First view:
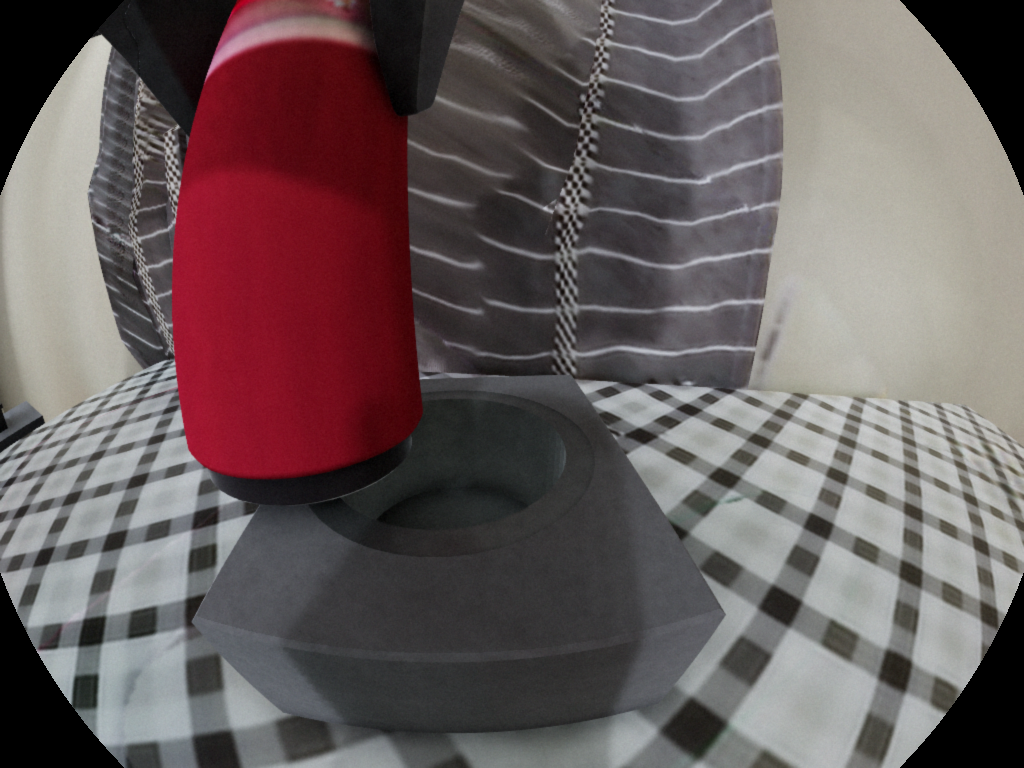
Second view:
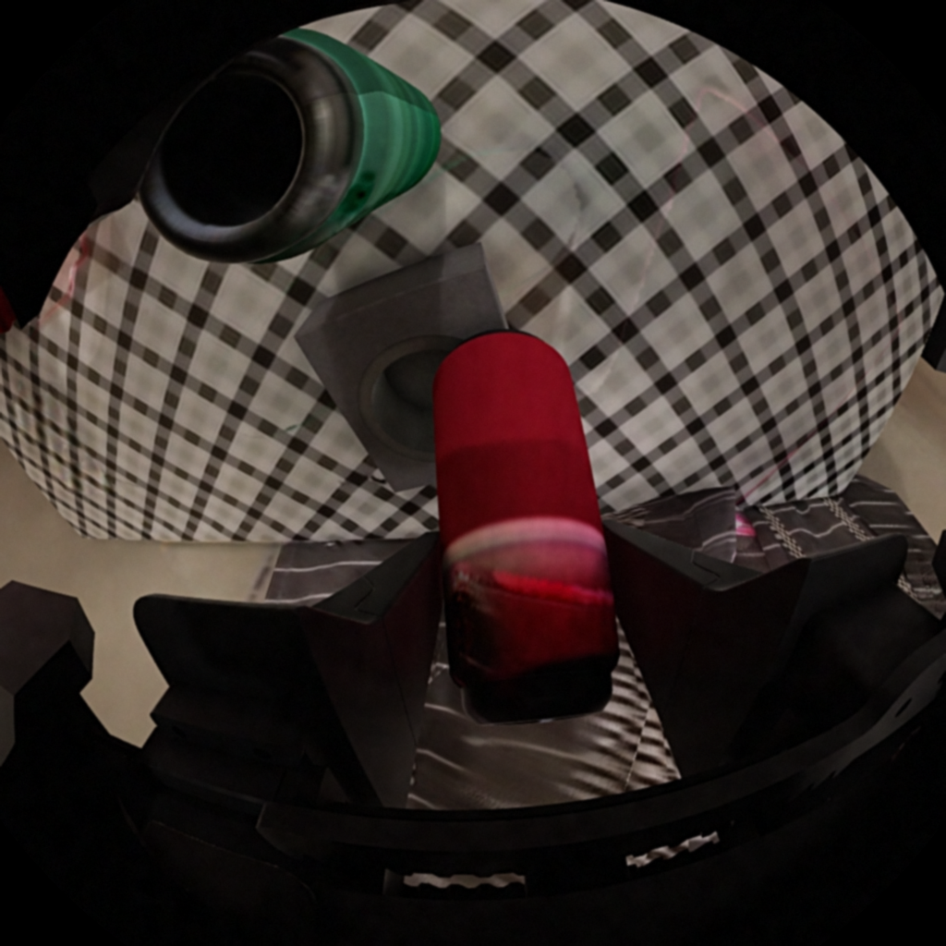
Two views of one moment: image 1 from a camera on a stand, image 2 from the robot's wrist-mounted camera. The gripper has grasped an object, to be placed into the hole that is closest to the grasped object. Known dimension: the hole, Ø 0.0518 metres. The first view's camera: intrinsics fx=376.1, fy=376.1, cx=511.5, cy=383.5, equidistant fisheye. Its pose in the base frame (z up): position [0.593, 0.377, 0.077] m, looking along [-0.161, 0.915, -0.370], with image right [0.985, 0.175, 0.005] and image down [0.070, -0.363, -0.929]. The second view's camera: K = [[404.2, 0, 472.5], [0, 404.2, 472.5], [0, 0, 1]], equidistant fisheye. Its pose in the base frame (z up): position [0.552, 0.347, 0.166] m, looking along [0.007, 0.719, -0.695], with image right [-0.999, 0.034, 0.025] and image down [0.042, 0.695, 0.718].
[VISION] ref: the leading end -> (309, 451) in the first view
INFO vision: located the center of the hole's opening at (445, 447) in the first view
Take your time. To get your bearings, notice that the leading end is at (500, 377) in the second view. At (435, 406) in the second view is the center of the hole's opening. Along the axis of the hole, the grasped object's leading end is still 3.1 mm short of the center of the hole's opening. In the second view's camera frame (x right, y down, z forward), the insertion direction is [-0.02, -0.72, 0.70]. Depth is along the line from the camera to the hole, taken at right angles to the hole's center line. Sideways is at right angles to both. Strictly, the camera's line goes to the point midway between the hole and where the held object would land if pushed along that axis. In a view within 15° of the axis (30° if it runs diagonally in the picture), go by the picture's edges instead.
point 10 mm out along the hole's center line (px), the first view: (442, 405)
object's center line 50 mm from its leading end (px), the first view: (292, 203)
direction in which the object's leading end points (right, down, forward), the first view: [-0.01, 0.97, 0.26]
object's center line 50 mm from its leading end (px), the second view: (515, 487)
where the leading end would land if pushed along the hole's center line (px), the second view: (500, 373)
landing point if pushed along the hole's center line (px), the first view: (312, 464)

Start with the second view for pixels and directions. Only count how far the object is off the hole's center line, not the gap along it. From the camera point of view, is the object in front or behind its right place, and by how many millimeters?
In front, 14.9 mm

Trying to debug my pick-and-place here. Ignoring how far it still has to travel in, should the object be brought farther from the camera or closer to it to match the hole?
Farther

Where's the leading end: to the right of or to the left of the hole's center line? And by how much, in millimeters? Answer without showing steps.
right, 25.5 mm

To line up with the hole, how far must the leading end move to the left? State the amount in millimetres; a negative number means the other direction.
25.5

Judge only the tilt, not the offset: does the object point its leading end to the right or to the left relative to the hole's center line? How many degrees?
left, 1°

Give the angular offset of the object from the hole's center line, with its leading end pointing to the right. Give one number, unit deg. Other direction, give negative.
-1

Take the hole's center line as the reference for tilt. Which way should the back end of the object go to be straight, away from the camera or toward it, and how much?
Toward the camera, 7 degrees.
